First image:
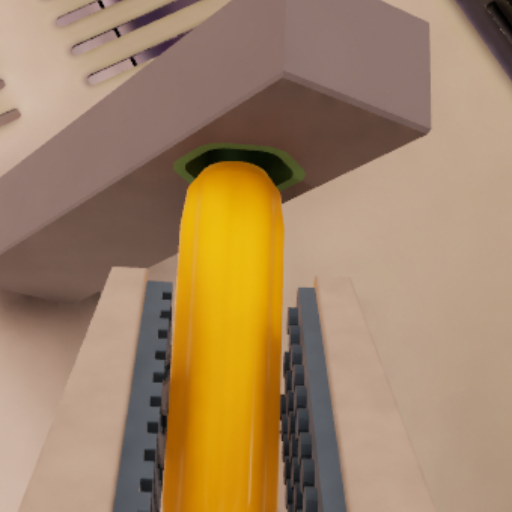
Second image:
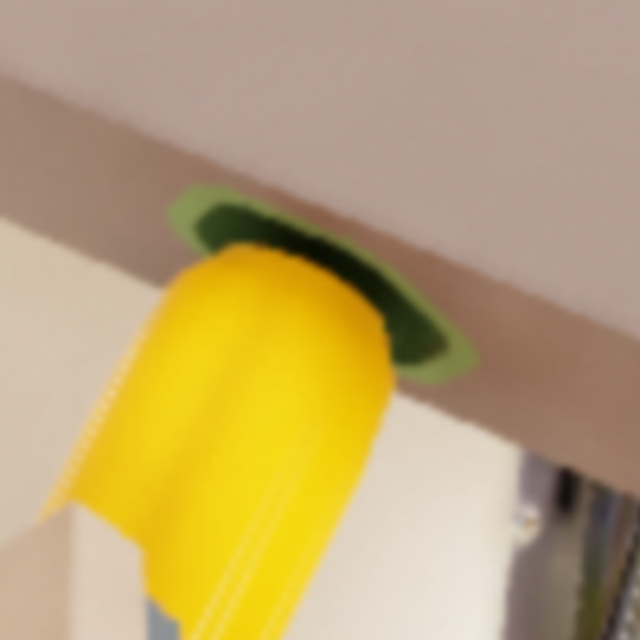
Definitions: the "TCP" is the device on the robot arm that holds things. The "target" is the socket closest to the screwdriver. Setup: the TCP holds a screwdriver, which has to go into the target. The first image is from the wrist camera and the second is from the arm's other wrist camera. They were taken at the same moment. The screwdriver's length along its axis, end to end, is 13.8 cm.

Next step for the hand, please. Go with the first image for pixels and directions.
Swing the screwdriver's tail end 4° further from the camera, pivoting on its leading end. Shift the screwdriver 1 mm to the right. Then slide it straight in.
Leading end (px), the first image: [234, 174]
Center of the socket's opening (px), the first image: [239, 171]
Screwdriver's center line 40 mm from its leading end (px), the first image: [220, 471]
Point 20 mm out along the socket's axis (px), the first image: [231, 314]
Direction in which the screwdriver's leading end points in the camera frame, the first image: [0.05, -0.91, 0.42]
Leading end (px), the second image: [306, 287]
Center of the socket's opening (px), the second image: [319, 287]
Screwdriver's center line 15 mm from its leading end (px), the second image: [171, 550]
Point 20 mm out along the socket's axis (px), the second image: [120, 634]
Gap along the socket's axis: 0 mm
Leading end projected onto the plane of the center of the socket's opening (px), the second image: [310, 281]
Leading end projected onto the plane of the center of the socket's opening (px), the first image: [235, 171]
